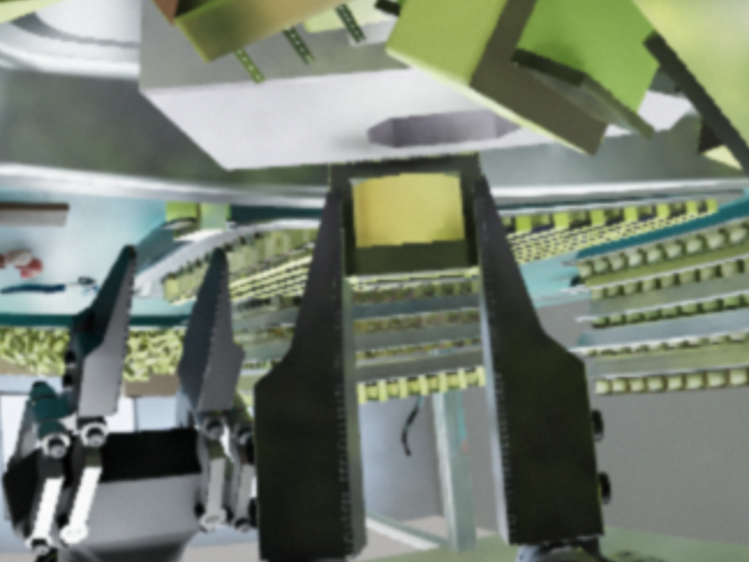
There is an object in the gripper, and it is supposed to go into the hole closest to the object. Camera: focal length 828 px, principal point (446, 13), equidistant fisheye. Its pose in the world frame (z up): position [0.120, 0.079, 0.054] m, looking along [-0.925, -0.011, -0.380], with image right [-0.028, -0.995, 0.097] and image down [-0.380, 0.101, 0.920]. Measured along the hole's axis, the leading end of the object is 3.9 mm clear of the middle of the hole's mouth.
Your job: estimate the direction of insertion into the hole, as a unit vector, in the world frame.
[0.00, 0.00, -1.00]
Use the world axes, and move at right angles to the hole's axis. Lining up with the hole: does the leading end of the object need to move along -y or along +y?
-y
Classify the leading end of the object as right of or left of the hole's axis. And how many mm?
Left, 7.3 mm
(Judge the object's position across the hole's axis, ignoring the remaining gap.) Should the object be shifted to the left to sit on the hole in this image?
No
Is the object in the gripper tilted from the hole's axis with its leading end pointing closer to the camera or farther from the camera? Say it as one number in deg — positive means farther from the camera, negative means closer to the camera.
1
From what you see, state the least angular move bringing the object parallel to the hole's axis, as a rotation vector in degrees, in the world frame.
[1, -1, 0]
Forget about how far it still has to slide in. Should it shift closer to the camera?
Yes
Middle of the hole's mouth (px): (446, 129)
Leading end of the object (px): (404, 163)
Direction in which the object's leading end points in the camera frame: [-0.09, -0.91, 0.40]
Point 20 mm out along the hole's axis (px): (459, 253)
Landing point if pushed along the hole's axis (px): (402, 140)
